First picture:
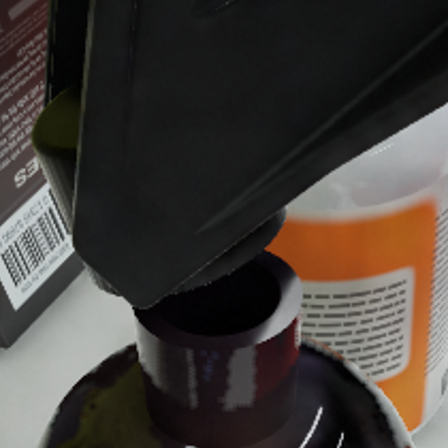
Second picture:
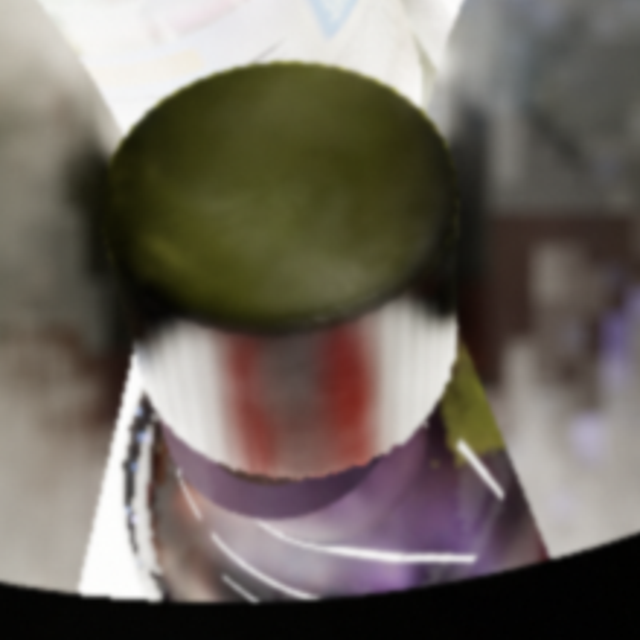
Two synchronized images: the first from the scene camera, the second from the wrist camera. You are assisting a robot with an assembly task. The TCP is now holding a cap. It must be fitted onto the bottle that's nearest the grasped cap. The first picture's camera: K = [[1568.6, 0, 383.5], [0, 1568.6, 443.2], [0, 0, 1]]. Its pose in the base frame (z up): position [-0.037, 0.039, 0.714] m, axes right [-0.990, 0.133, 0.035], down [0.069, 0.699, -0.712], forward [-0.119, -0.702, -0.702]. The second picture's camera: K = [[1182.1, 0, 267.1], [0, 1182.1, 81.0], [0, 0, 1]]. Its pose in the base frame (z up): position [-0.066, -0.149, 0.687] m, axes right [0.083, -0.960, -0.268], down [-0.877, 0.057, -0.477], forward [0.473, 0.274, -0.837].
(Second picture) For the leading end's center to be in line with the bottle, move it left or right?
left
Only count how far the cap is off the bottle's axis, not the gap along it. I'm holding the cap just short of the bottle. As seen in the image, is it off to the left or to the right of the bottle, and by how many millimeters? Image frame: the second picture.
To the right, 3.4 mm
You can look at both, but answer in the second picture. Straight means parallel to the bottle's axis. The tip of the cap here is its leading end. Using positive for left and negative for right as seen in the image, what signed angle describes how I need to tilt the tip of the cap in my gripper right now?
-11°
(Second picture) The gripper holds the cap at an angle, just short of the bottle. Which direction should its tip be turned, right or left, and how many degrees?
Right, 11 degrees
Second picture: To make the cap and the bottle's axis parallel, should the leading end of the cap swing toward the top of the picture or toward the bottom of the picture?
up
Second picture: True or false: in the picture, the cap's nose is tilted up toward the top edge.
False
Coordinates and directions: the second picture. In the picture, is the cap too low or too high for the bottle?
It's too high in the picture.
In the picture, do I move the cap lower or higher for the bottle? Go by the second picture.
Move it lower in the picture.
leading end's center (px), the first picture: [188, 238]
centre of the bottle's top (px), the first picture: [217, 293]
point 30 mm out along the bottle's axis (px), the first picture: [207, 90]
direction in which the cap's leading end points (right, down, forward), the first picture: [0.28, 0.76, 0.58]
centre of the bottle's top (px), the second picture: [277, 390]
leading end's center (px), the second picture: [295, 332]
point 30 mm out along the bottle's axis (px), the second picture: [162, 275]
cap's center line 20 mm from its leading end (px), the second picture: [279, 177]
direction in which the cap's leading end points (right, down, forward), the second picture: [0.08, 0.71, 0.70]
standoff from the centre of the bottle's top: 6.7 mm
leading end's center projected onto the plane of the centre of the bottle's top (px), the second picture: [313, 354]
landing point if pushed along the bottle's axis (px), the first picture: [191, 280]
